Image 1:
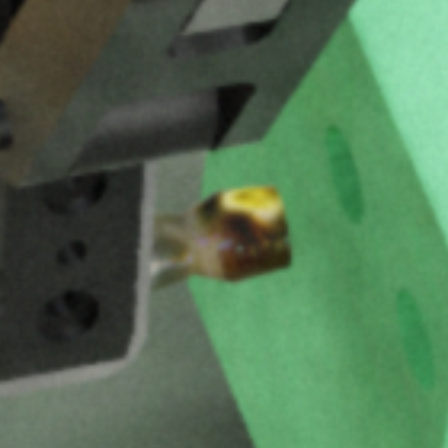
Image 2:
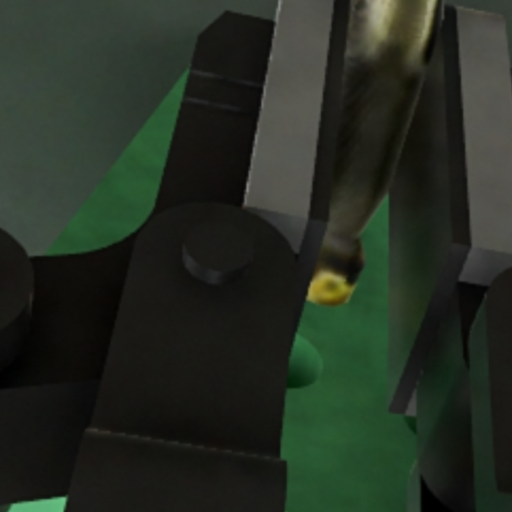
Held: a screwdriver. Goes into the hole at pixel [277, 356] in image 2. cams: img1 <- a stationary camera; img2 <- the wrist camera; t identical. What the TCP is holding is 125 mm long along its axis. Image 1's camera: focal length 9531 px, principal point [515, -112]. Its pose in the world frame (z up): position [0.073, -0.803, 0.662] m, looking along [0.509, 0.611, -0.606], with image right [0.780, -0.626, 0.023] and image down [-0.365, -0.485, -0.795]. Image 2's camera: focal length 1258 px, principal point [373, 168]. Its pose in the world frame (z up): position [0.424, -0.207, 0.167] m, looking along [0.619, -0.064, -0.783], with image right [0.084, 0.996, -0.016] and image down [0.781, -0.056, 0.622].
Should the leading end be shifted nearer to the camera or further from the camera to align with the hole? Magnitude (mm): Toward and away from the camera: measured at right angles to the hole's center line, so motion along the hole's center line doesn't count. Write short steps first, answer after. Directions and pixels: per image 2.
Image 2: leading end at [315, 286], hole at [277, 356]
Image 1: leading end at [287, 224], hole at [344, 174]
Let g be the gap along the axis, d the offset away from image 2's camera, and s the offset to the right in image 2
s ≈ 2.1 mm
In image 2 it looks 9.0 mm out along the axis: 0.68 g + 0.73 d - 0.01 s = 9.0
In image 1 it looks 6.7 mm out along the axis: 0.96 g + 0.21 d + 0.18 s = 6.7
Solving: g = 4.9 mm, d = 7.8 mm
So: nearer, 7.8 mm
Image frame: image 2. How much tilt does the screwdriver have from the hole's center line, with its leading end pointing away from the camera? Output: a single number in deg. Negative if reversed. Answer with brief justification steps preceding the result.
If it were straight, the screwdriver would be seen about 47° from end-on
It's seen about 45° from end-on
Its rear end leans 47 - 45 = 2° nearer to the camera, so its leading end points further from the camera
So: +2
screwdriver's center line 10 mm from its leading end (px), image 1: [192, 243]
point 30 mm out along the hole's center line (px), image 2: [330, 157]
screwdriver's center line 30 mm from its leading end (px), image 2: [371, 88]
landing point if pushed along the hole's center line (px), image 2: [307, 315]
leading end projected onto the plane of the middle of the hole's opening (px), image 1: [333, 214]
